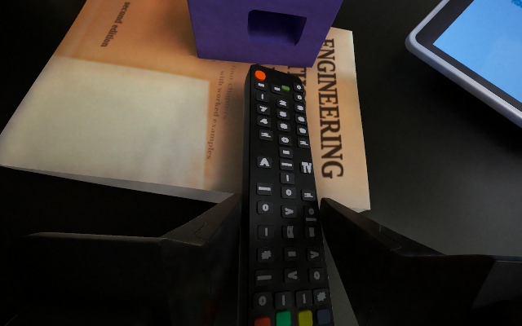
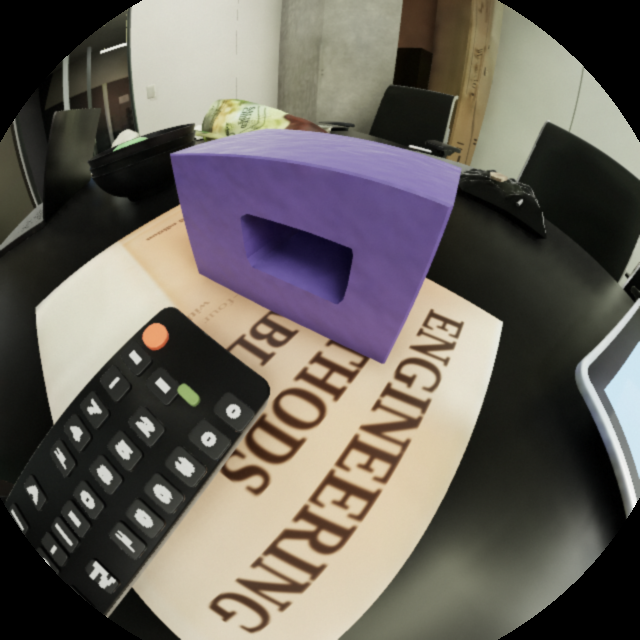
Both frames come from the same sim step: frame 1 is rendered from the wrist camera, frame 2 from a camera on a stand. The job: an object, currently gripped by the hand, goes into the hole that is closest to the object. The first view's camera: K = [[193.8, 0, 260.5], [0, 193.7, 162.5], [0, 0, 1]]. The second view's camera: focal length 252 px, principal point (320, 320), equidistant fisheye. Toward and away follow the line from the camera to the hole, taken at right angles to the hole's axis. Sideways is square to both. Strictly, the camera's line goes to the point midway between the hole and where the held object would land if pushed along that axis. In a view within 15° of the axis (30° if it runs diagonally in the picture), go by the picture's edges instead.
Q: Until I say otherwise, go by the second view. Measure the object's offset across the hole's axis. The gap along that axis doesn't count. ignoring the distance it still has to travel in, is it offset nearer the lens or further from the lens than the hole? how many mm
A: further from the lens, 11.6 mm

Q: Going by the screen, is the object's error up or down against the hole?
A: The error is down on the screen.

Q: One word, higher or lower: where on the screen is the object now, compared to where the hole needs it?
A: lower

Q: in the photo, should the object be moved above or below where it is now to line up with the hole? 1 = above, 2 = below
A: 1
